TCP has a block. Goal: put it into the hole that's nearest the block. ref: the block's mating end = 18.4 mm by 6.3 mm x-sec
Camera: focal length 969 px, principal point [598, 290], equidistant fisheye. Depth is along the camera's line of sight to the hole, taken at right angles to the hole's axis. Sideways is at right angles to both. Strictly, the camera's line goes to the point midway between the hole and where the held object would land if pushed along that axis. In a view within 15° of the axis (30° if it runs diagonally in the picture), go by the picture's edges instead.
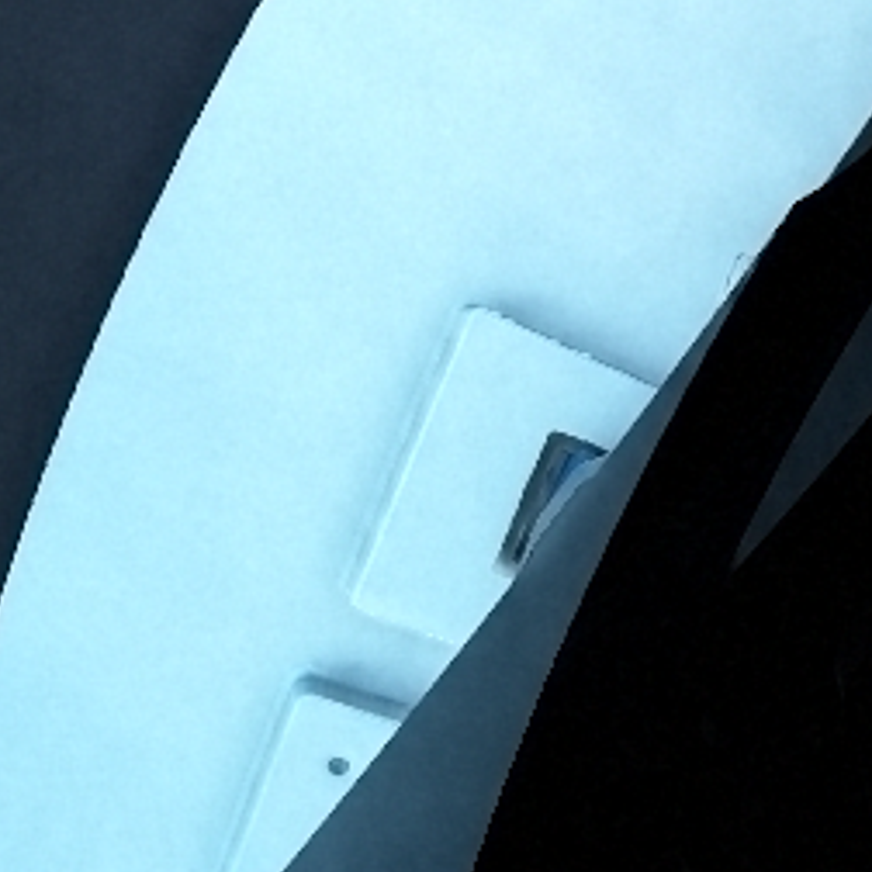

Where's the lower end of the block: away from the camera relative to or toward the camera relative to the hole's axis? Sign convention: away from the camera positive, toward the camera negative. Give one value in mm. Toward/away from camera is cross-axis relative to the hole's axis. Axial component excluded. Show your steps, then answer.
Leading end at [561, 515], hole at [555, 512]
Gap along the axis ≈ 1.5 mm
Pushed straight in, it lands at [557, 513]
Its miss has a component of 2.9 px away from the camera
Scale that way ≈ 5.95 px/mm
Offset = 2.9 / 5.95 = 0.5 mm
=> +0.5

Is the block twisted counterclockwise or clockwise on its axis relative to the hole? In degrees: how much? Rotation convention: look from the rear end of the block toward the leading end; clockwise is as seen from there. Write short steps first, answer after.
Across its leading end, its midline runs from [535, 567] to [586, 462]
Matched to the hole, that would run from [538, 569] to [583, 461]
So it's rolled about 3° clockwise
=> 3° clockwise
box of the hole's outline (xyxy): [510, 447, 599, 576]
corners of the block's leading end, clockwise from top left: [569, 454], [604, 471], [553, 575], [517, 560]
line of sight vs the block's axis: 17°
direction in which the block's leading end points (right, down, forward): [-0.27, 0.05, 0.96]
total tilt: 5°
